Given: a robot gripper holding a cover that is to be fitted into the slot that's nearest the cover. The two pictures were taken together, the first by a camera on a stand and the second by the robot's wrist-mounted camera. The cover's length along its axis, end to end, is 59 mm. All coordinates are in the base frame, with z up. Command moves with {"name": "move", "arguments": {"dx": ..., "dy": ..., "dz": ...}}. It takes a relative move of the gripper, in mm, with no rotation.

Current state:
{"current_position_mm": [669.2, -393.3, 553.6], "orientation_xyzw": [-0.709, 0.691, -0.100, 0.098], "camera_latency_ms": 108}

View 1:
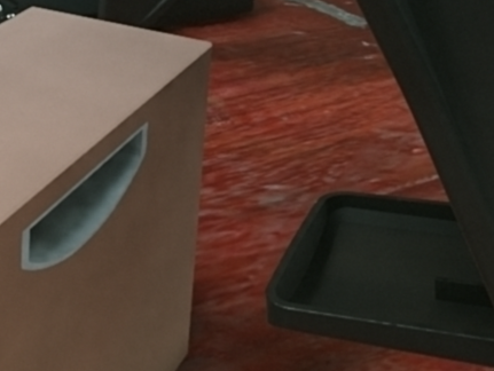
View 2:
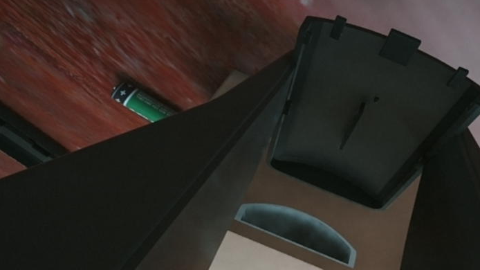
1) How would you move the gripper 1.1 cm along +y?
{"name": "move", "arguments": {"dx": 0.0, "dy": 11.0, "dz": 0.0}}
